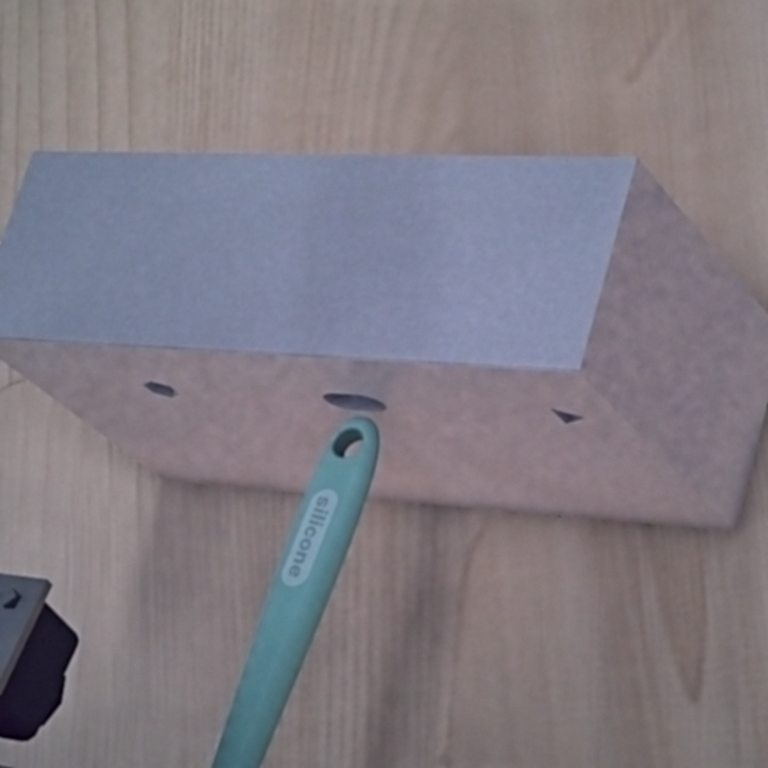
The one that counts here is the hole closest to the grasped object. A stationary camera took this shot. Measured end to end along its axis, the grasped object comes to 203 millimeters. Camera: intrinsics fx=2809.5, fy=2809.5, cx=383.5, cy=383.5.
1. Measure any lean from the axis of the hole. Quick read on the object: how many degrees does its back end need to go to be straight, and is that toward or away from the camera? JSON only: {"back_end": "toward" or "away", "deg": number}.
{"back_end": "away", "deg": 4.4}
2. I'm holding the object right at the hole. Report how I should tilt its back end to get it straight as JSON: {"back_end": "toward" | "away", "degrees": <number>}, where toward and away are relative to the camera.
{"back_end": "away", "degrees": 4.4}
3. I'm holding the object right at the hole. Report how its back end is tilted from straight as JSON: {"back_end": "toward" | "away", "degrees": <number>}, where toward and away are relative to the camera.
{"back_end": "toward", "degrees": 4.4}
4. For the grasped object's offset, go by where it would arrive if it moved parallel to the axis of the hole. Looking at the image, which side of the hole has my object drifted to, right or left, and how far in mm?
Right, 3.2 mm
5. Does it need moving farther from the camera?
No.
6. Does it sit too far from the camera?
Yes.
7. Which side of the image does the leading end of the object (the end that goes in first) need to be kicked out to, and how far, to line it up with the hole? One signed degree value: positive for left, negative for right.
3.6°
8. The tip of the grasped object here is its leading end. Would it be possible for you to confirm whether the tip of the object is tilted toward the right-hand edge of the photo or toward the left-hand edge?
It is tilted toward the right-hand edge.
